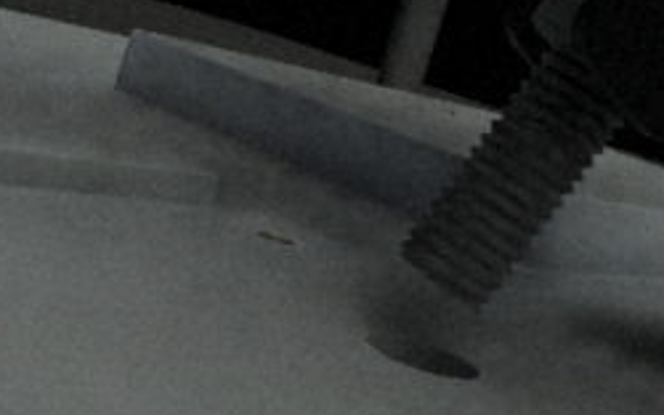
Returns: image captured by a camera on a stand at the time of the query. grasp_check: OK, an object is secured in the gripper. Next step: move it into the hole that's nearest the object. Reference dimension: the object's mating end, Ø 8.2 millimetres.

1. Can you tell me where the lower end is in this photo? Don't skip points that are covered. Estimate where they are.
(438, 281)

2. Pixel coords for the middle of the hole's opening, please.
(422, 354)

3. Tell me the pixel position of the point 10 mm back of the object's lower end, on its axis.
(518, 175)

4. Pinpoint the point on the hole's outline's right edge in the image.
(478, 372)

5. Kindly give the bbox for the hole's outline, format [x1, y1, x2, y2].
[366, 332, 478, 377]

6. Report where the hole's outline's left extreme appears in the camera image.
(366, 336)

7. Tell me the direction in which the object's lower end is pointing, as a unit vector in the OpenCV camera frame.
[-0.60, 0.80, -0.01]

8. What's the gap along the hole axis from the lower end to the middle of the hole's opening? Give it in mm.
5.7 mm

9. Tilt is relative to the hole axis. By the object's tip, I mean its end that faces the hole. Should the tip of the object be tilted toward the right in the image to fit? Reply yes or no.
yes

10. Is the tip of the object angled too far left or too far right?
Too far left

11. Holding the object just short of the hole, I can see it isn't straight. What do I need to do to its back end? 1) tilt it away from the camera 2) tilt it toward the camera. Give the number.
2
